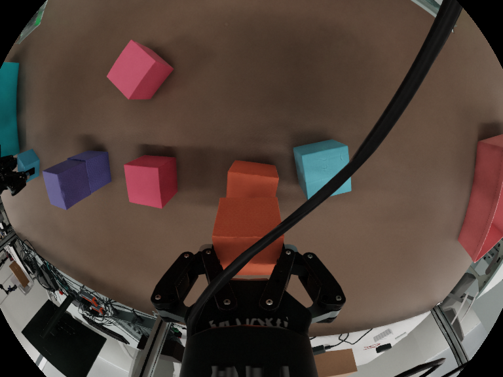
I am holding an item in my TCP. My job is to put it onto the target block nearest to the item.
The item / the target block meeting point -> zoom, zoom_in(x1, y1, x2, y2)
zoom_in(170, 120, 310, 260)
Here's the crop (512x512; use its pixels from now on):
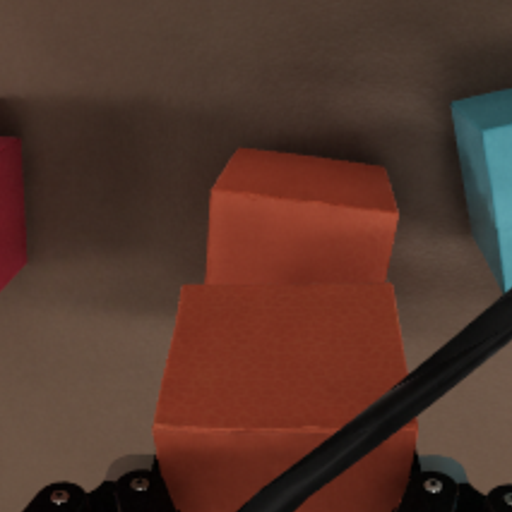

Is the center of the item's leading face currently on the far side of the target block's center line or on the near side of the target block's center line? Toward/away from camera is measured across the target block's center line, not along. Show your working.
Leading end at (287, 359), target block at (294, 290)
Gap along the axis ≈ 22.3 mm
Pushed straight on, it lands at (291, 324)
Its miss has a component of 34.7 px to the far side
Scale that way ≈ 2.63 px/mm
Offset = 34.7 / 2.63 = 13.2 mm
Final answer: far side

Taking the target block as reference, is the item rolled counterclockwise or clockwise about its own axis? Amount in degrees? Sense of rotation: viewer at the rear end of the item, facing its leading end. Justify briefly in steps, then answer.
Across its leading end, its midline runs from (189, 358) to (386, 358)
Matched to the target block, that would run from (188, 350) to (385, 365)
So it's rolled about 6° counterclockwise
Final answer: 6 degrees counterclockwise

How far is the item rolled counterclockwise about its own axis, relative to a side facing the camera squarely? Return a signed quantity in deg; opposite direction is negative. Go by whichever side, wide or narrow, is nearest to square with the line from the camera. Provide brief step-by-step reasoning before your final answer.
Across its leading end, its midline runs from (189, 358) to (386, 358)
Square to the camera, that would run from (189, 358) to (386, 358)
So it's rolled about 0°
Final answer: 0

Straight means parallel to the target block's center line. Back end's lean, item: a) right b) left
a

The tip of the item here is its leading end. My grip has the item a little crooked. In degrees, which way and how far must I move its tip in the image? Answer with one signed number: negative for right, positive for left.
-5°

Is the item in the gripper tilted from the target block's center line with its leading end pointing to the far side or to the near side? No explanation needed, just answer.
near side

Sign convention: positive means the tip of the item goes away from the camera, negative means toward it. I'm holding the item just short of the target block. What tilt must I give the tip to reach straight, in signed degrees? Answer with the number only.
10

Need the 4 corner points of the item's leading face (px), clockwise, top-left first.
(180, 281), (394, 280), (379, 422), (197, 423)

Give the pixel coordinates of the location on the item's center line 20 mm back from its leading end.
(287, 404)

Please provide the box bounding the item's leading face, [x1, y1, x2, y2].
[180, 280, 394, 423]
